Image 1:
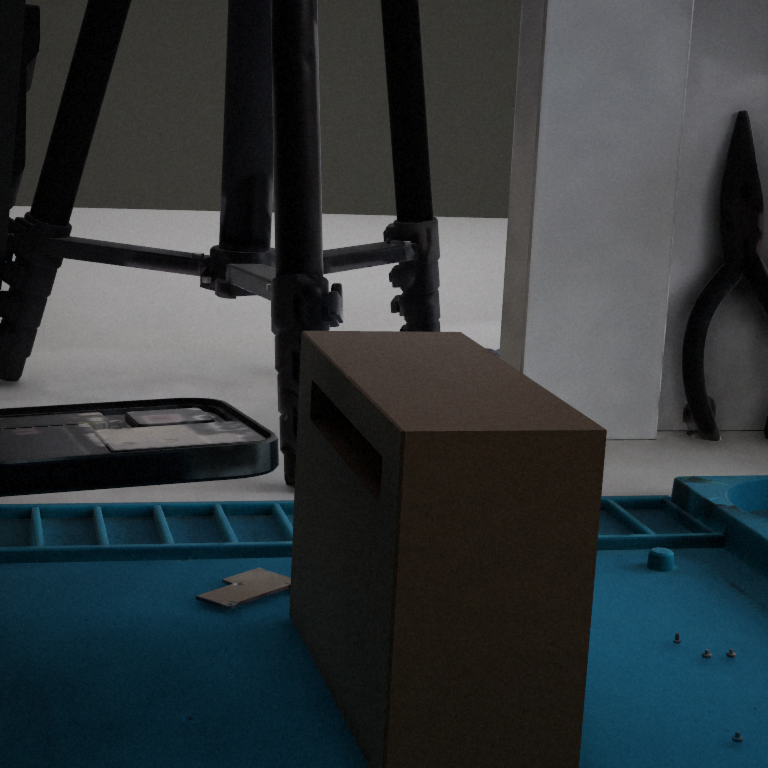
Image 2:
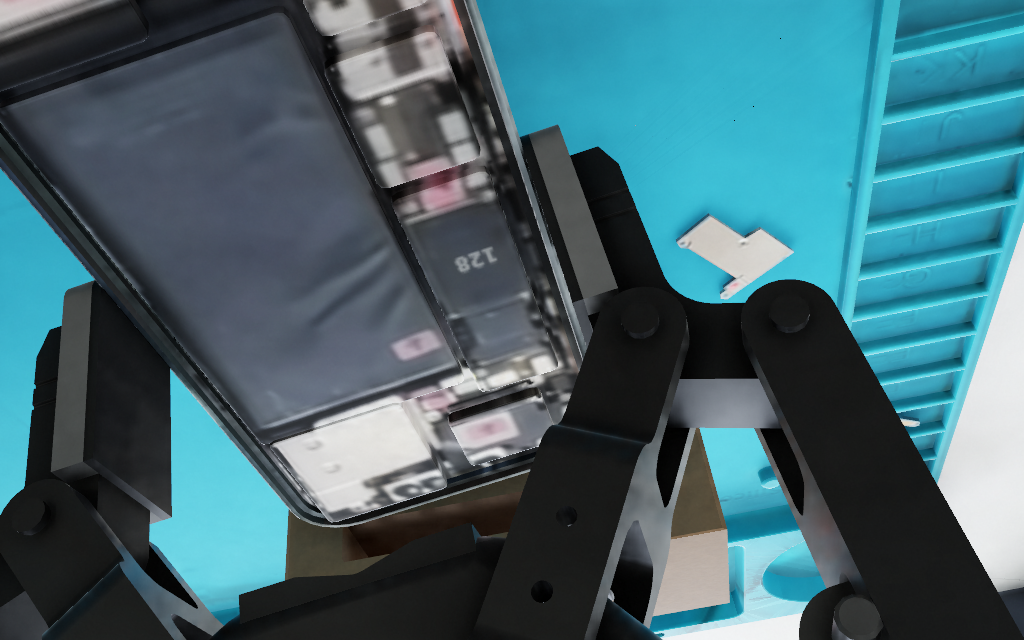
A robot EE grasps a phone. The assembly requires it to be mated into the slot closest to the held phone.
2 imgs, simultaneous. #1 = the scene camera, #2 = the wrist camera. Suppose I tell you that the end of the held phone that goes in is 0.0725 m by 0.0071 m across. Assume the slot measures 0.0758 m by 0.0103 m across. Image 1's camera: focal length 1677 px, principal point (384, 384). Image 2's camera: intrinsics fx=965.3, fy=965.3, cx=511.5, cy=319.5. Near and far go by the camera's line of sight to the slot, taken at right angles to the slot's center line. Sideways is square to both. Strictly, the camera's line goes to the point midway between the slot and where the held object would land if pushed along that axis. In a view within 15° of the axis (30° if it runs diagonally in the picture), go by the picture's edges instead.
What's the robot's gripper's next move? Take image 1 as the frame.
Tilt the phone's back end 3 deg toward the top of the picture and 3 deg away from the viewer, pivoting on its leading end. Turn it 5 deg clockwise, as seen from its back end. Move the phone 1.3 mm toward the bottom of the picture and 2.4 mm away from the viewer. Then guide it straight in.
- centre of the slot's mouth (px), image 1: (342, 436)
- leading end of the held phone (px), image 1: (251, 431)
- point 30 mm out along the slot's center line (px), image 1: (213, 437)
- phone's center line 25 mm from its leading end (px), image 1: (141, 438)
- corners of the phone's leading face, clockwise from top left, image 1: (222, 398), (283, 436), (284, 469), (223, 427)
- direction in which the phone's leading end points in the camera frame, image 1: [0.95, -0.06, 0.30]
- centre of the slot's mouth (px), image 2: (490, 515)
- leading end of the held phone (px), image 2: (463, 480)
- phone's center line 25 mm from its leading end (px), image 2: (428, 418)
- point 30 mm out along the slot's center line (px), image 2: (463, 452)
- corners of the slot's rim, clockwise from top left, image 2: (342, 524), (638, 469), (646, 506), (342, 562)
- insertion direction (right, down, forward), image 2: [0.18, 0.62, 0.76]
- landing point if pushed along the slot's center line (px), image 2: (483, 524)
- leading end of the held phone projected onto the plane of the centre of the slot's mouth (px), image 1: (345, 430)
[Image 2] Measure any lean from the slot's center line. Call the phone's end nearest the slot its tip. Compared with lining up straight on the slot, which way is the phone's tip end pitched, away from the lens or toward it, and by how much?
Toward the lens, 4°
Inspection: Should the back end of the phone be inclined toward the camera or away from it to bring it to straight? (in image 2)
The back end should be inclined 4° toward the camera.
